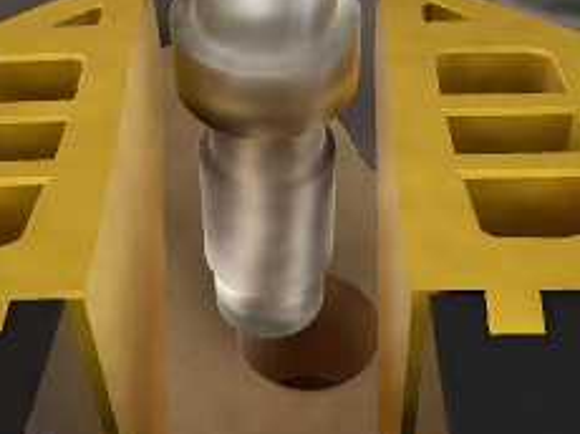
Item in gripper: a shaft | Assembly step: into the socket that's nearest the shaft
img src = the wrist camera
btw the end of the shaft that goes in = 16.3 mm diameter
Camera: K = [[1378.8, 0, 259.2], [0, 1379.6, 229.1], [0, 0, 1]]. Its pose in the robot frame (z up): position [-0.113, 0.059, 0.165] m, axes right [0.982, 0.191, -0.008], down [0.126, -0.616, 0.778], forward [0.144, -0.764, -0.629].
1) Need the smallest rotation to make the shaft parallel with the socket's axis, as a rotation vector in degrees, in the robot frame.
[0, 0, 0]
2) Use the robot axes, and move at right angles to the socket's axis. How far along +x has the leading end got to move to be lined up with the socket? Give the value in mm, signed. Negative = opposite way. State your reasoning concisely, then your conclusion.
Move right ≈ 5.1 mm, along [0.98, 0.21, 0.01]
Move to the far side ≈ -3.0 mm, along [0.00, 0.00, -1.00]
x: 5.1 × 0.98 + -3.0 × 0.0 = 5.0 mm
So: 5.0
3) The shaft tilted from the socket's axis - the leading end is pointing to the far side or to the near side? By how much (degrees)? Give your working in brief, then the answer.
Leading end at x=269, y=297
50 mm back along its center line: x=266, y=10
If it were straight, that would be at x=264, y=13
The difference has a component of 2.8 px to the far side
At about 6.53 px/mm, that's 2.8 / 6.53 = 0.4 mm
Its back end leans asin(0.4 / 50) = 0° that way
So: 0°
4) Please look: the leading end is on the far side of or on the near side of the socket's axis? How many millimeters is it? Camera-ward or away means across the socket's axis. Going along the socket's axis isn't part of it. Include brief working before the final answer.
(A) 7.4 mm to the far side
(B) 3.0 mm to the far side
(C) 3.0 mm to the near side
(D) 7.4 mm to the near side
Leading end at x=269, y=297, socket at x=308, y=329
Gap along the axis ≈ 3.0 mm
Pushed straight in, it lands at x=269, y=310
Its miss has a component of 18.2 px to the far side
Scale that way ≈ 6.16 px/mm
Offset = 18.2 / 6.16 = 3.0 mm
So: B
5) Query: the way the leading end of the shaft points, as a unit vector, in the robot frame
[0.20, -0.98, 0.01]
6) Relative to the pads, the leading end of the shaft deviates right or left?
Left
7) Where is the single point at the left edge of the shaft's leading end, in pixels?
x=216, y=297
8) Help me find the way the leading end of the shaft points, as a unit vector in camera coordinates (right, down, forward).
[0.01, 0.64, 0.77]
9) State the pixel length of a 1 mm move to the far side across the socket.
6.2
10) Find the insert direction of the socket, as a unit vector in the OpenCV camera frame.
[0.02, 0.63, 0.78]
